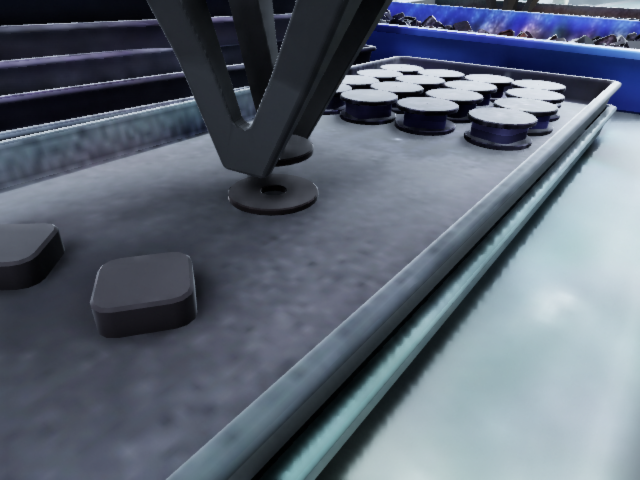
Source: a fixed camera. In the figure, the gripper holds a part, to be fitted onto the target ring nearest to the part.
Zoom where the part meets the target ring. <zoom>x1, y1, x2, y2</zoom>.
<zoom>190, 110, 350, 270</zoom>
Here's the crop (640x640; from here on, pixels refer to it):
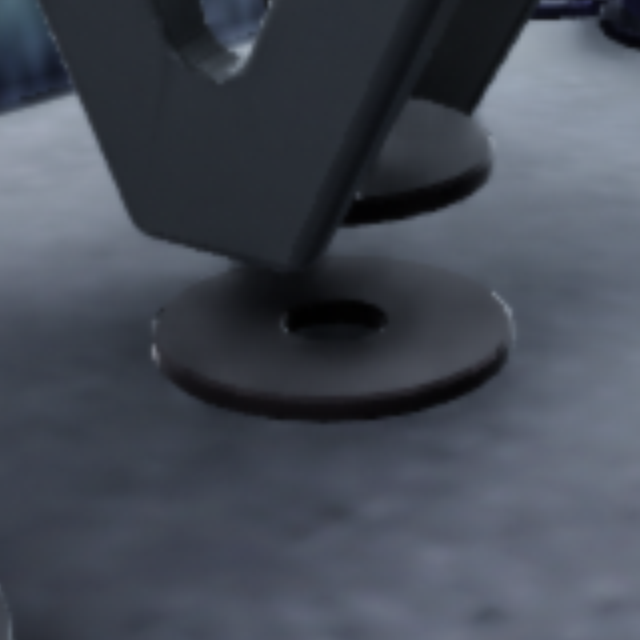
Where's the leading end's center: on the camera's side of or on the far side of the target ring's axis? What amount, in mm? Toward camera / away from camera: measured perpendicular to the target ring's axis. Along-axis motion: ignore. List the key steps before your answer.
Leading end at (313, 165), target ring at (333, 319)
Gap along the axis ≈ 11.2 mm
Pushed straight on, it lands at (318, 294)
Its miss has a component of 25.1 px away from the camera
Scale that way ≈ 4.76 px/mm
Offset = 25.1 / 4.76 = 5.3 mm
So: far side, 5.3 mm
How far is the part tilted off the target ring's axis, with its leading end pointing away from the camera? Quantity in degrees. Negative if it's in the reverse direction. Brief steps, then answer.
If it were straight, the part would be seen about 71° from end-on
It's seen about 71° from end-on
Its rear end leans 71 - 71 = 0°
So: 0
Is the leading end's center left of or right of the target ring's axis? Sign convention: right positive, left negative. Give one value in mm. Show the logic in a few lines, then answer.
Leading end at (313, 165), target ring at (333, 319)
Gap along the axis ≈ 11.2 mm
Pushed straight on, it lands at (318, 294)
Its miss has a component of 14.1 px left
Scale that way ≈ 12.17 px/mm
Offset = 14.1 / 12.17 = 1.2 mm
So: -1.2
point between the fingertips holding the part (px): (304, 192)
